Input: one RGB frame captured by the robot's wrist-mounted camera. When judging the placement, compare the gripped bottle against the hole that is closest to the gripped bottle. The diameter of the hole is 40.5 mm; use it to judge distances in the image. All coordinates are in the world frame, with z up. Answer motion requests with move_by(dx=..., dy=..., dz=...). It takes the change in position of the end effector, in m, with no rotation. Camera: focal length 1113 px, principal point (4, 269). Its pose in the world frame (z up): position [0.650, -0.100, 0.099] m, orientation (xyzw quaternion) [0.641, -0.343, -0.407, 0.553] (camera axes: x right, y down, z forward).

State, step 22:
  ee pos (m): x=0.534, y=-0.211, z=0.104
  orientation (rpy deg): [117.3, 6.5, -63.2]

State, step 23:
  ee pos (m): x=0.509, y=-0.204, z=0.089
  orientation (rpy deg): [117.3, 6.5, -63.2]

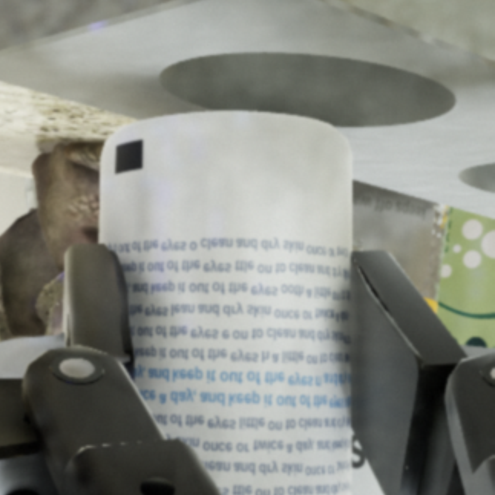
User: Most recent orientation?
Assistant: [117.3, 6.5, -63.2]
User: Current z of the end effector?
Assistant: 0.089 m
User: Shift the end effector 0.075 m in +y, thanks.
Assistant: move_by(dx=0.000, dy=0.075, dz=0.000)
